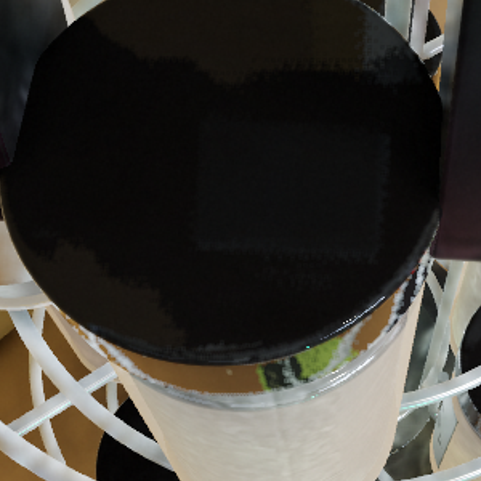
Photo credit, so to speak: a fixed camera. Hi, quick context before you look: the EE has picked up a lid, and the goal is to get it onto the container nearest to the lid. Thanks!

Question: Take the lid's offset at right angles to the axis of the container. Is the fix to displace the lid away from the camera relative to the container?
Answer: Yes

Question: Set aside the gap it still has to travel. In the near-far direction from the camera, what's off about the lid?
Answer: It's too near the camera.

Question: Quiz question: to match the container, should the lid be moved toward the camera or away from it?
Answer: Away from it

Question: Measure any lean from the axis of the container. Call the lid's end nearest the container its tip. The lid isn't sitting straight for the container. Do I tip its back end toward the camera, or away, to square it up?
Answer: Away

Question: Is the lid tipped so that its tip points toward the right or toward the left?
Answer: Its tip points toward the right.
